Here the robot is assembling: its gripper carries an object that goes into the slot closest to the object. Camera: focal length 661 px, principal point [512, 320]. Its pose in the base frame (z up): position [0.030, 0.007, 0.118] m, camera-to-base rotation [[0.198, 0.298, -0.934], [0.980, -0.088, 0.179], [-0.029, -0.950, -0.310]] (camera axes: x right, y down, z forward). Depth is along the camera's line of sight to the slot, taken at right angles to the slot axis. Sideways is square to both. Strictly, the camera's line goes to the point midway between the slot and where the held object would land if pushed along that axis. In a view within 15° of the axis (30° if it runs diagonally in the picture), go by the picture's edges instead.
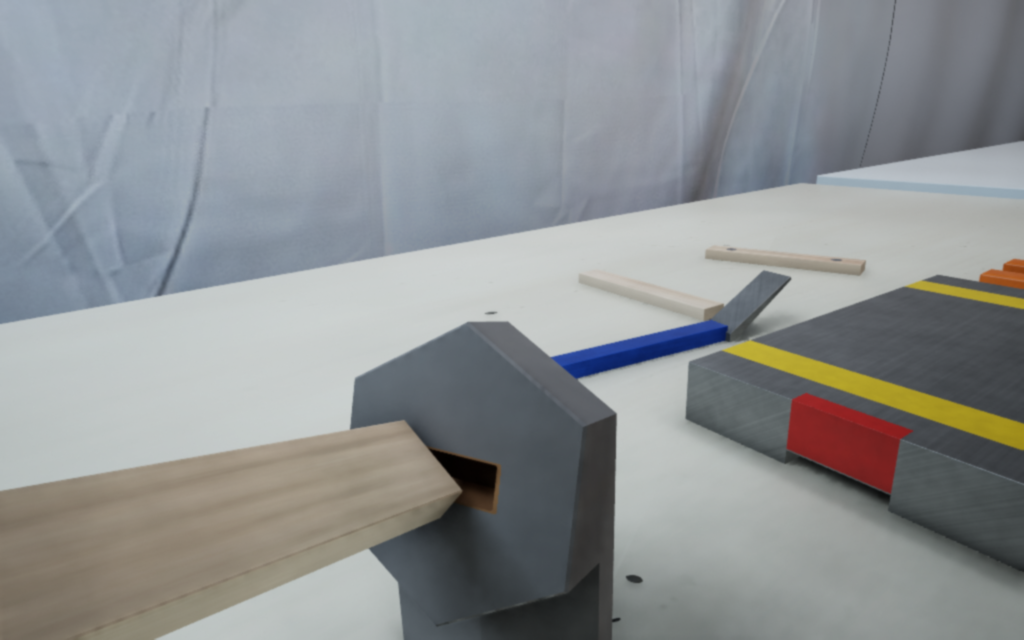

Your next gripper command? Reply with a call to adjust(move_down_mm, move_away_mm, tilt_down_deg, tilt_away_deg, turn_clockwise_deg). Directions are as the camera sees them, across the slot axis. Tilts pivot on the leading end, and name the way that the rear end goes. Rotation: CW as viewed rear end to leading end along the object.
adjust(3.2, -4.2, 2, 0, -35)
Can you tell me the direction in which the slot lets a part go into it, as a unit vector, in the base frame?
[-0.74, 0.61, -0.29]
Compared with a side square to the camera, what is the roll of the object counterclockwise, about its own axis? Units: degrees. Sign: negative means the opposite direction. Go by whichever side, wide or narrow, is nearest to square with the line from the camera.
29
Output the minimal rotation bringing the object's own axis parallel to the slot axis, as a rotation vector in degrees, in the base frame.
[1, 1, 1]
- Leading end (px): [422, 468]
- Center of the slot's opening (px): [450, 476]
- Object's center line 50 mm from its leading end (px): [160, 546]
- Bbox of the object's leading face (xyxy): [383, 419, 464, 518]
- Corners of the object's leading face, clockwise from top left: [404, 419], [464, 490], [440, 518], [383, 446]
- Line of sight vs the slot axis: 35°
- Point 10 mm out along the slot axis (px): [417, 489]
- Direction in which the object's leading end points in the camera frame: [0.46, 0.03, 0.89]
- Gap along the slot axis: 1 mm
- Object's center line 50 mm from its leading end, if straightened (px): [162, 558]
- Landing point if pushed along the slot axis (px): [426, 466]
